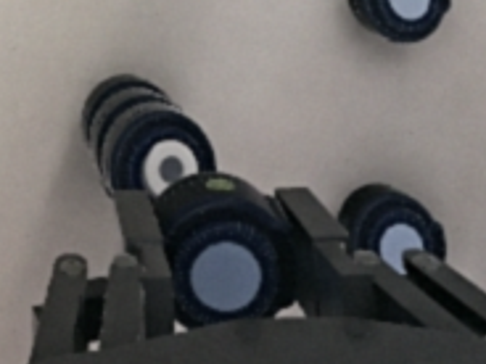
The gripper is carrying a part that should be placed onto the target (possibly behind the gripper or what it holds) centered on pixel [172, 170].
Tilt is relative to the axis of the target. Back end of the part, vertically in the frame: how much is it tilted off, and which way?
13°, down
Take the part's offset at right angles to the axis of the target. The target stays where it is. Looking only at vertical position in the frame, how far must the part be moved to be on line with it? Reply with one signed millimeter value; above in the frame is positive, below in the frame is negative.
+1.4 mm
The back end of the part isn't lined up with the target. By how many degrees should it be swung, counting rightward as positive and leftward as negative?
+7°
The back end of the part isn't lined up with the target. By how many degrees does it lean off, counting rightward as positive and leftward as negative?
-7°
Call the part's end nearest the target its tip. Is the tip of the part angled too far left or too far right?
Too far right
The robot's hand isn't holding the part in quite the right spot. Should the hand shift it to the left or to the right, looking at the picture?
It should shift it to the right.
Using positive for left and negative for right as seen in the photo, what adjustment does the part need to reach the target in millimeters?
-3.2 mm
